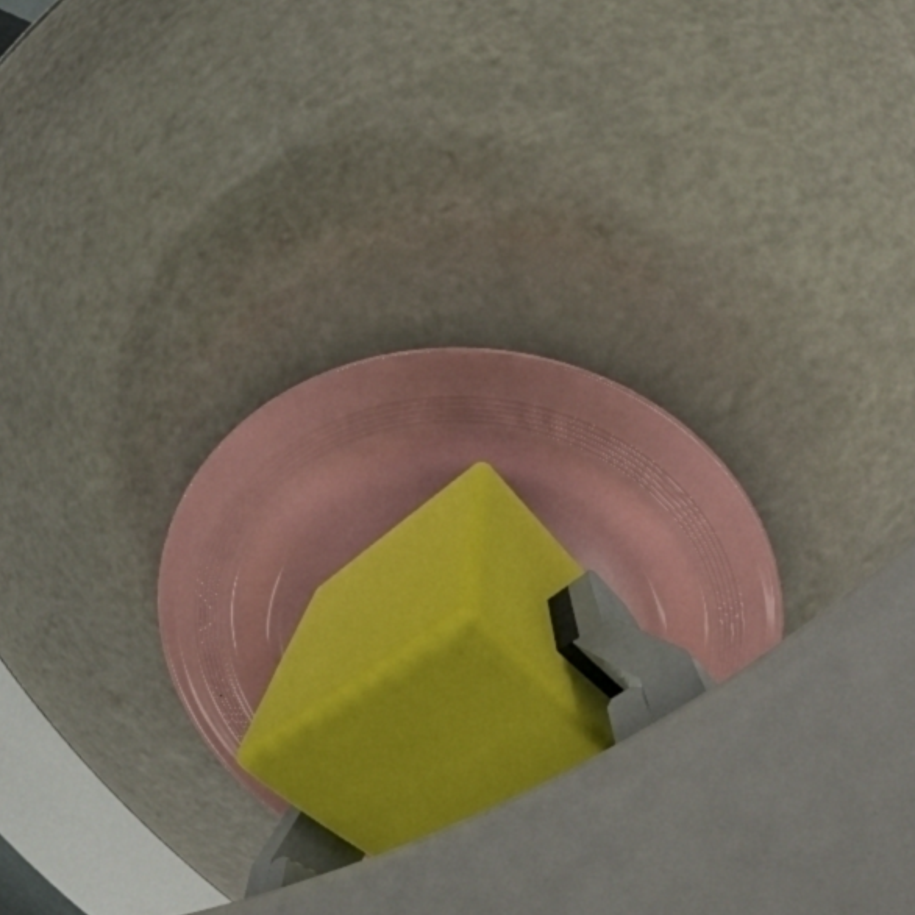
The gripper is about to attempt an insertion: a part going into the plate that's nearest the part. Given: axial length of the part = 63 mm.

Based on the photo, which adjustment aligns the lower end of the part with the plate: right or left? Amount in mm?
Left, 0.1 mm
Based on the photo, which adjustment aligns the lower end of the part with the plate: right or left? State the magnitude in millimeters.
Left, 0.1 mm
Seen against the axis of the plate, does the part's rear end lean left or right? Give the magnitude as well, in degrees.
Right, 0.6°
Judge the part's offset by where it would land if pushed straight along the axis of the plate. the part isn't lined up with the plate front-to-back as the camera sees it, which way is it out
forward, toward the camera
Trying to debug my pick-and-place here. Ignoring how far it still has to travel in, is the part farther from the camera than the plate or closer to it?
Closer
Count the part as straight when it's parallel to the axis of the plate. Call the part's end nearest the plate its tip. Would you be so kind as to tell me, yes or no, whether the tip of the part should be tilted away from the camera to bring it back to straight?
Yes
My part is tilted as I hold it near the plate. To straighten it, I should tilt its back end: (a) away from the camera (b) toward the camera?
b
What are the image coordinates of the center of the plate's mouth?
[462, 690]
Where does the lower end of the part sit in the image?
[471, 606]
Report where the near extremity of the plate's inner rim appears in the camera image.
[498, 361]
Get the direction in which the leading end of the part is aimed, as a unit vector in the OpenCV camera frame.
[0.02, -0.36, 0.93]
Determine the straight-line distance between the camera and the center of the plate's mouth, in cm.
18.3 cm
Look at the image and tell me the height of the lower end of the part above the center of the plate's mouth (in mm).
7.4 mm
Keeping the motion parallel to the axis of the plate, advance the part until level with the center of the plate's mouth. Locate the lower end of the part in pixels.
[473, 593]
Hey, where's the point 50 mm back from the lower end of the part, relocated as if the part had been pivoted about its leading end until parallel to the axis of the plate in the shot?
[458, 735]
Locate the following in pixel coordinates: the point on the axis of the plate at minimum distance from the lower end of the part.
[460, 706]
